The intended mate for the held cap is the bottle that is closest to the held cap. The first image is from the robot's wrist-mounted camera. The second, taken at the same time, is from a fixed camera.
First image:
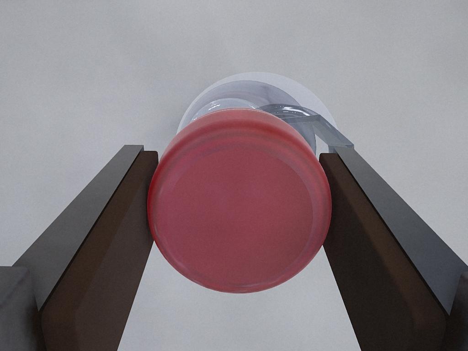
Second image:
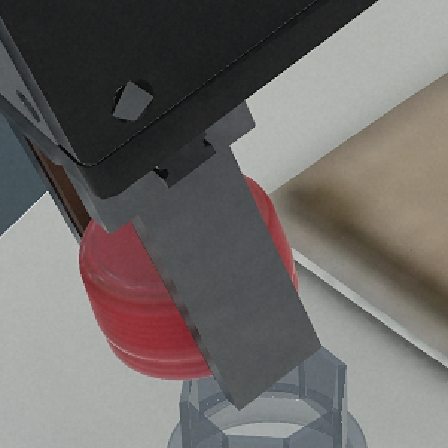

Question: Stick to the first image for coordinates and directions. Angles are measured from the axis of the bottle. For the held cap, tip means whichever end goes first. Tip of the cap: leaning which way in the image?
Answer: Right
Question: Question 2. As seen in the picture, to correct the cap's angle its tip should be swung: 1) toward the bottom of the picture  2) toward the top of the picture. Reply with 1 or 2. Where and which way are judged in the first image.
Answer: 1
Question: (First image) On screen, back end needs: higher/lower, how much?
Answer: Higher, 11°
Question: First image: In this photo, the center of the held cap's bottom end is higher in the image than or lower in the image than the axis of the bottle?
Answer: Lower
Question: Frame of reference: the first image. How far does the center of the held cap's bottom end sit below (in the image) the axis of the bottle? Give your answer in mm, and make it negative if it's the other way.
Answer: 1
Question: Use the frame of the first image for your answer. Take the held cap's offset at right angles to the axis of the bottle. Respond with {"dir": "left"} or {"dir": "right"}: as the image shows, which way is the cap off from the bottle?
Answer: {"dir": "left"}
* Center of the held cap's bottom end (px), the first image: (237, 183)
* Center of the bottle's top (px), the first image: (301, 173)
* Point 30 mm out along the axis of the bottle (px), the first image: (350, 193)
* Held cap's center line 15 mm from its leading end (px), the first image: (239, 212)
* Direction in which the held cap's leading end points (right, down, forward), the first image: [0.00, -0.30, 0.95]
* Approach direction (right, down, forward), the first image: [-0.09, -0.11, 0.99]
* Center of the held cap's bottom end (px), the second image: (201, 306)
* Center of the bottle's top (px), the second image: (262, 384)
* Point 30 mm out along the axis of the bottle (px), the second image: (256, 240)
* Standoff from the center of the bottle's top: 6 mm
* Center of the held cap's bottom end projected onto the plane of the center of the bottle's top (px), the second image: (203, 334)
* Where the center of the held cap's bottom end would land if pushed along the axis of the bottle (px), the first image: (235, 180)
